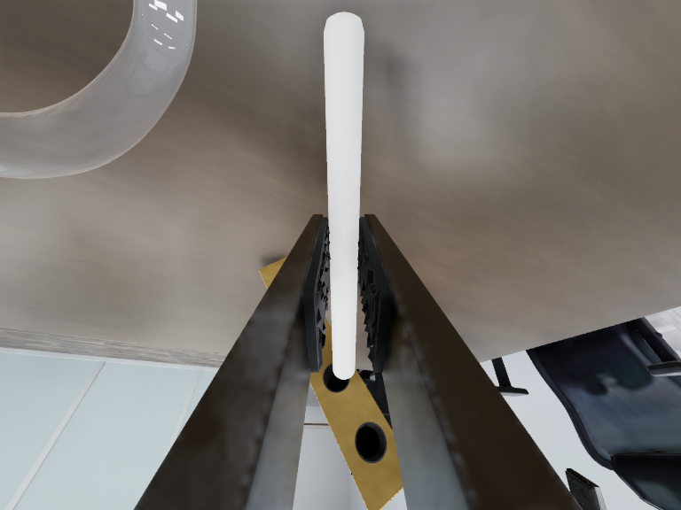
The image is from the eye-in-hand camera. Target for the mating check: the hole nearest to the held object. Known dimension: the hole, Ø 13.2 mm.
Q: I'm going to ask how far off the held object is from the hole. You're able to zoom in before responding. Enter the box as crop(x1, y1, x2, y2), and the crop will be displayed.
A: crop(290, 280, 410, 400)
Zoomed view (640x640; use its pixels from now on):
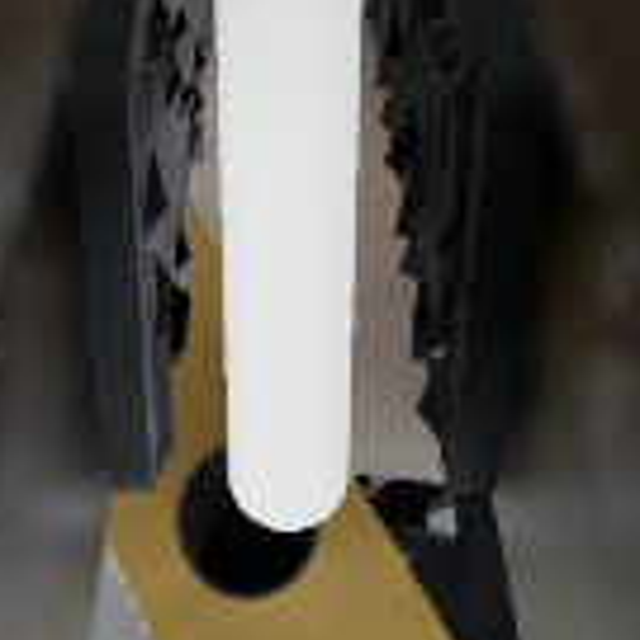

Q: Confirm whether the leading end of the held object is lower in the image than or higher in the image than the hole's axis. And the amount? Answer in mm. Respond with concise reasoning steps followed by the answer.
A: Leading end at (288, 480), hole at (248, 516)
Gap along the axis ≈ 4.5 mm
Pushed straight in, it lands at (289, 491)
Its miss has a component of 24.6 px toward the top of the picture
Scale that way ≈ 11.04 px/mm
Offset = 24.6 / 11.04 = 2.2 mm
=> 2.2 mm higher

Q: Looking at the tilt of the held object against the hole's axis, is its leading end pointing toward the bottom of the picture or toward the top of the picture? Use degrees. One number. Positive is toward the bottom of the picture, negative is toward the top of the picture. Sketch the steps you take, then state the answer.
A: Leading end at (288, 480)
50 mm back along its center line: (288, 57)
If it were straight, that would be at (276, 296)
The difference has a component of 264.3 px toward the top of the picture
At about 12.72 px/mm, that's 264.3 / 12.72 = 20.8 mm
Its back end leans asin(20.8 / 50) = 25° that way, so its leading end points toward the bottom of the picture
=> 25

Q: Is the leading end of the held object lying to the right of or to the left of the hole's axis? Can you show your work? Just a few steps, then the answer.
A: Leading end at (288, 480), hole at (248, 516)
Gap along the axis ≈ 4.5 mm
Pushed straight in, it lands at (289, 491)
Its miss has a component of 40.7 px to the right
Scale that way ≈ 9.99 px/mm
Offset = 40.7 / 9.99 = 4.1 mm
=> Right

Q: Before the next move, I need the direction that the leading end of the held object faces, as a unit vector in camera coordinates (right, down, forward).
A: [0.01, 0.90, 0.43]

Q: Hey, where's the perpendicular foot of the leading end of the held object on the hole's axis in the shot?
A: (246, 506)

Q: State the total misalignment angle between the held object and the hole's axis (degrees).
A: 25
